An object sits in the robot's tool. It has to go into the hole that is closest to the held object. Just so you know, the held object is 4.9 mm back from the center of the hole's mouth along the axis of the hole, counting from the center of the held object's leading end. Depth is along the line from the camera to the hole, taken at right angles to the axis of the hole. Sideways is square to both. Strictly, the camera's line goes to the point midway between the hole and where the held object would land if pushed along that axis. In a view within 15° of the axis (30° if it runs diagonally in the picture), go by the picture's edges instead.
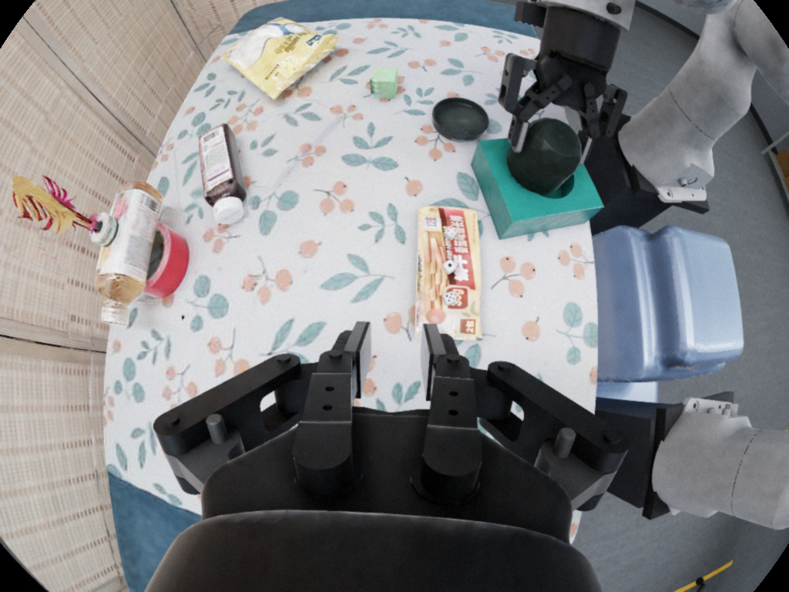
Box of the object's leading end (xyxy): [506, 139, 562, 194]
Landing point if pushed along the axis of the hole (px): (534, 167)
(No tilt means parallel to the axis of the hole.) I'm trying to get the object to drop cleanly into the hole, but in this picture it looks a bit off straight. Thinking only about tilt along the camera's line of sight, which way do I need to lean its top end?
Away from the camera
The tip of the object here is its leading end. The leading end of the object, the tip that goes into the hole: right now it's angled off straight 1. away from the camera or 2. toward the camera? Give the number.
1
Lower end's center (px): (535, 165)
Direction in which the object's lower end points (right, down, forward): [-0.04, 0.11, 0.99]
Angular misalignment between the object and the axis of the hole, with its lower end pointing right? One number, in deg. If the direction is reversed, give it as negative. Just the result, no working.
-6
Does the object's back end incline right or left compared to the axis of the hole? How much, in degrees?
Right, 6°
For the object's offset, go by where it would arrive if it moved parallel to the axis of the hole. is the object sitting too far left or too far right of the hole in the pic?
too far left
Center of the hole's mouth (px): (546, 170)
